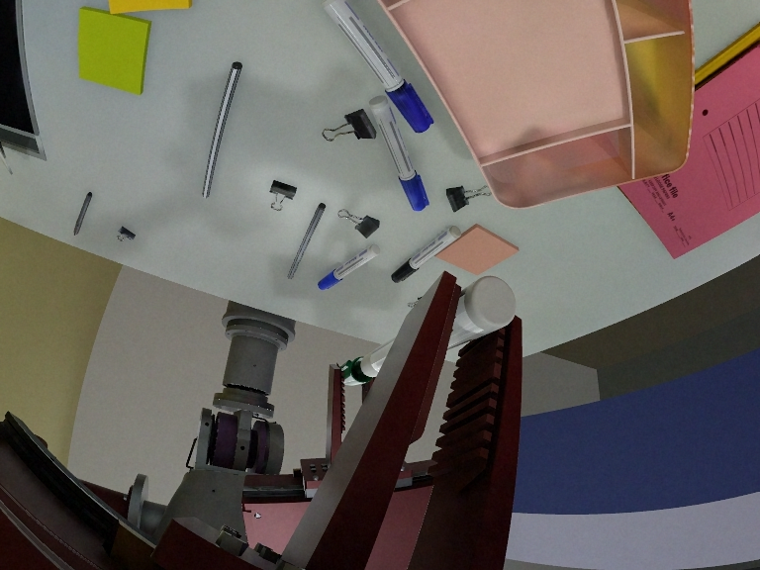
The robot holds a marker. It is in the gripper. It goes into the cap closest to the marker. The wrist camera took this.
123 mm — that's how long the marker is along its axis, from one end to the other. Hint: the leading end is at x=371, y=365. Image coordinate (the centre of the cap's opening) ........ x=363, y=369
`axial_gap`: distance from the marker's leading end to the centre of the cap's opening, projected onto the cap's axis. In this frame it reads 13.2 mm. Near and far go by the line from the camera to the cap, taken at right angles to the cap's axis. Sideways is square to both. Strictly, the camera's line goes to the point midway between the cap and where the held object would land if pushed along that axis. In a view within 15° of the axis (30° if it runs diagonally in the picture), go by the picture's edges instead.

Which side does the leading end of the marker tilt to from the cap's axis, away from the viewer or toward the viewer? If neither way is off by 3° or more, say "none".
none
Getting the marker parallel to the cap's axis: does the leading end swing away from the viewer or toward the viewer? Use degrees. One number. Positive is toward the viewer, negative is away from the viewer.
1
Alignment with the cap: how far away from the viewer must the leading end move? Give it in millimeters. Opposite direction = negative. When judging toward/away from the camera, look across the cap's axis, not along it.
-2.0
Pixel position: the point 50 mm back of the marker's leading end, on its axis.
x=400, y=351
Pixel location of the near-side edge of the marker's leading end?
x=361, y=371
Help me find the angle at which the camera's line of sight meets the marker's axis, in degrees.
16°
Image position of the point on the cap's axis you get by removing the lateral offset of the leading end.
x=368, y=366
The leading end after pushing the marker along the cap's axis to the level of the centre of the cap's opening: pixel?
x=366, y=368
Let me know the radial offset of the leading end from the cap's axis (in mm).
2.0 mm
